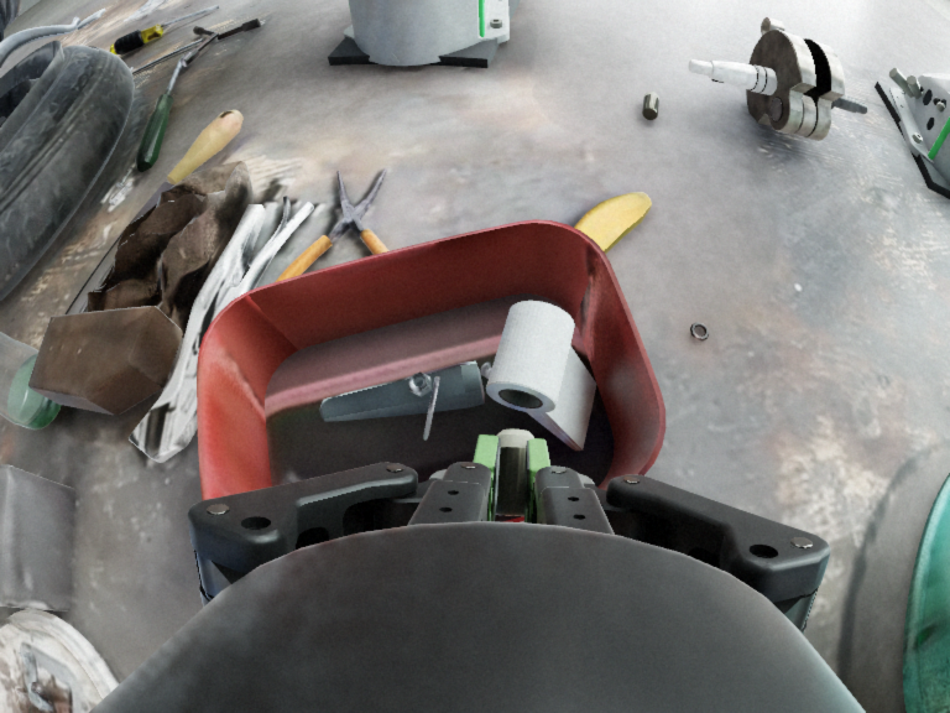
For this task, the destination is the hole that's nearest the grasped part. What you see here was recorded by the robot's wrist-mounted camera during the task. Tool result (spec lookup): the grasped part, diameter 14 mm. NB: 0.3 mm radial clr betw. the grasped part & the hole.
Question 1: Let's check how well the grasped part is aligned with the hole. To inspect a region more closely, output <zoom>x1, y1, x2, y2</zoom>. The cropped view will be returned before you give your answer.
<zoom>380, 340, 610, 570</zoom>
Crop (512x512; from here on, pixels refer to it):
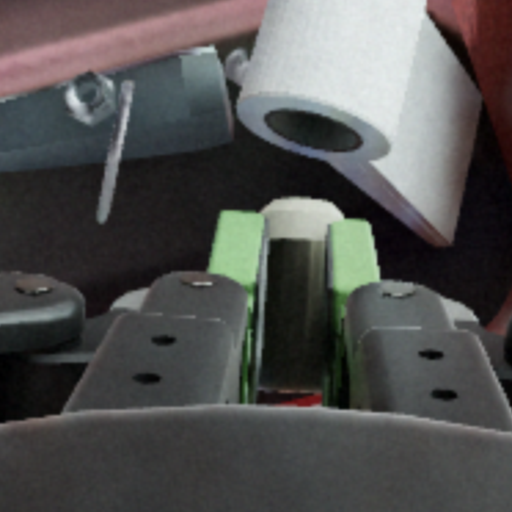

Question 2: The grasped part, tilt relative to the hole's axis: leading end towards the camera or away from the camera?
Towards

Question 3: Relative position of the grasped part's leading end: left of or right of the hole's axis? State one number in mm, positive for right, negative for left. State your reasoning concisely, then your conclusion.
Leading end at (302, 204), hole at (313, 131)
Gap along the axis ≈ 13.1 mm
Pushed straight in, it lands at (322, 129)
Its miss has a component of 9.0 px right
Scale that way ≈ 6.08 px/mm
Offset = 9.0 / 6.08 = 1.5 mm
Answer: 1.5

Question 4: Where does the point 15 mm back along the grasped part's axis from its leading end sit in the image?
(297, 298)

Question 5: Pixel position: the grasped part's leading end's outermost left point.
(262, 201)

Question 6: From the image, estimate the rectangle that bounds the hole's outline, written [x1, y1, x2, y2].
[270, 111, 356, 149]

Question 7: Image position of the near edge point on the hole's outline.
(317, 115)

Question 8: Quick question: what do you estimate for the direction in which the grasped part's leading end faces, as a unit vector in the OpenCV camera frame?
[0.07, -0.94, 0.33]
